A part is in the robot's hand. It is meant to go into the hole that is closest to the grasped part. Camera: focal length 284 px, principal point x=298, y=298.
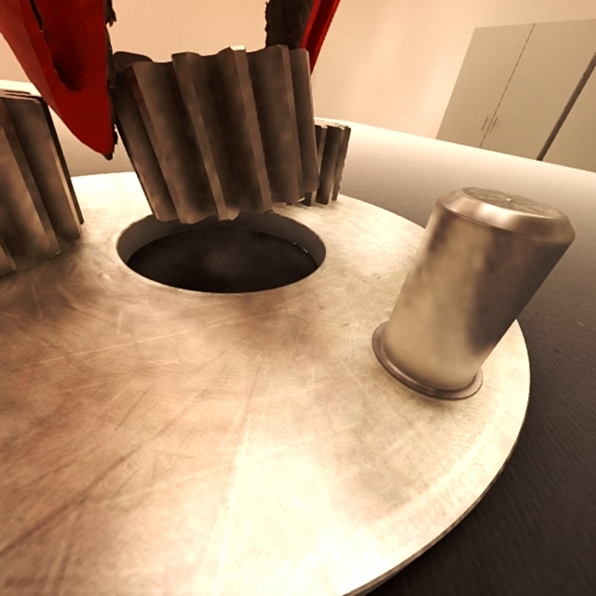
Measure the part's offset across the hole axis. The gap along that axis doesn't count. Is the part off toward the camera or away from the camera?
away from the camera
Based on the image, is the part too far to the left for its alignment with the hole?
No
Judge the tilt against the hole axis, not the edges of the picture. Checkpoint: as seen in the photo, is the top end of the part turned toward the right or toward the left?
left
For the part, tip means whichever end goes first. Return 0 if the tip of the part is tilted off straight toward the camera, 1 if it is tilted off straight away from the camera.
0
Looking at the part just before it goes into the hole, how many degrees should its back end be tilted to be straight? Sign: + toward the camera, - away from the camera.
+4°
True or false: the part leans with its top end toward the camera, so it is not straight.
False
